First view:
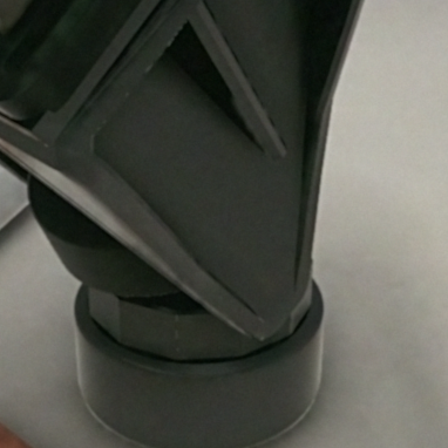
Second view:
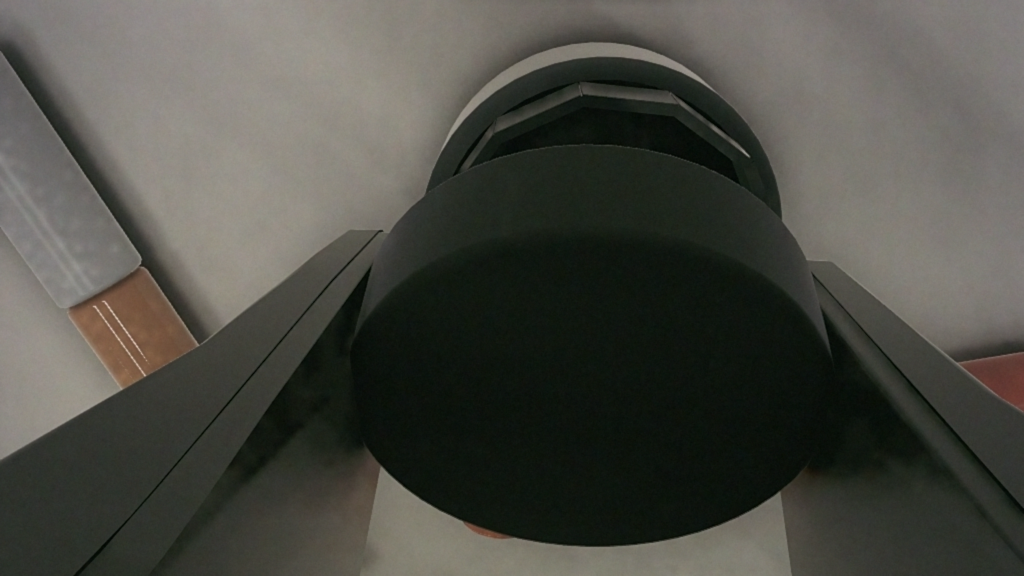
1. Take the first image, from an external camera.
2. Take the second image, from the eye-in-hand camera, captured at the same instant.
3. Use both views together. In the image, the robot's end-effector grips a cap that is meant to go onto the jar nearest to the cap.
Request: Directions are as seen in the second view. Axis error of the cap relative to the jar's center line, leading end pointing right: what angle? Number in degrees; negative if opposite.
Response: 6

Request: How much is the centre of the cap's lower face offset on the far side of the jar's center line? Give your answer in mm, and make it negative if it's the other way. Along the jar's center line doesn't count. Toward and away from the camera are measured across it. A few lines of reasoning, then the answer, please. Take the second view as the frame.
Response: The second view: leading end at (586, 324), jar at (606, 271)
The first view: leading end at (178, 195), jar at (198, 250)
Let g be the gap along the axis, d the offset away from the second view's camera, and s the offset to the right in the second view
s ≈ -3.1 mm
In the second view it looks 5.3 mm out along the axis: 0.34 g + 0.94 d + 0.04 s = 5.3
In the first view it looks 9.8 mm out along the axis: 0.85 g - 0.41 d - 0.33 s = 9.8
Solving: g = 11.2 mm, d = 1.7 mm
Answer: 1.7

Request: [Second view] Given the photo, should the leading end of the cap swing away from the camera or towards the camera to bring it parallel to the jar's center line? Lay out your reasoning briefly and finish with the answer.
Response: Leading end at (586, 324)
10 mm back along its center line: (585, 396)
If it were straight, that would be at (591, 364)
The difference has a component of 33.8 px away from the camera
At about 9.1 px/mm, that's 33.8 / 9.1 = 3.7 mm
Its back end leans asin(3.7 / 10) = 22° that way, so its leading end points towards the camera
Answer: away
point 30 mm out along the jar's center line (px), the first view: (197, 100)
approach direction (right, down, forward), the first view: [0.01, 0.88, 0.48]
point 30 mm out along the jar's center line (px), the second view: (629, 386)
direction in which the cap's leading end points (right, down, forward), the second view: [0.07, -0.69, 0.72]
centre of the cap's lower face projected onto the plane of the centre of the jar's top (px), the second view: (581, 288)
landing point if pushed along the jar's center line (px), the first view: (179, 248)

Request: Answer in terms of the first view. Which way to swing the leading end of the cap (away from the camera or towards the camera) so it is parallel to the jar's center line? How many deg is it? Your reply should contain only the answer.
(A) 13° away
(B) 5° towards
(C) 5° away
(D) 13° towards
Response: D

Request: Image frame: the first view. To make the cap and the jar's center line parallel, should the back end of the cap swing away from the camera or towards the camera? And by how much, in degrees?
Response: 13° away
